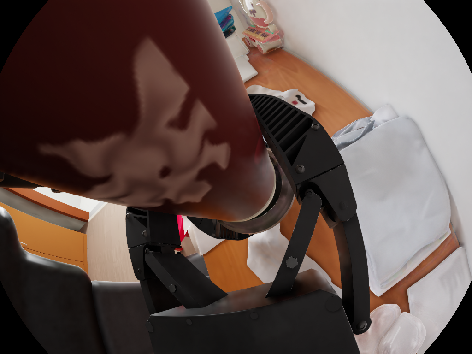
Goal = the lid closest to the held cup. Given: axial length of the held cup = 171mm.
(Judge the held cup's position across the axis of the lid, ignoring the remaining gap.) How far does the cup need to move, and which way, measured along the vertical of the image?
6 mm toward the top

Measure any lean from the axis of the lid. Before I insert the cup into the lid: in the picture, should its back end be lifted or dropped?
Lifted

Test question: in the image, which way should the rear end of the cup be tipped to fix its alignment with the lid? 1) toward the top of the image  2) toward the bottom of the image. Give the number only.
1

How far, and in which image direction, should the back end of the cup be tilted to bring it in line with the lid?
3.2° to the left
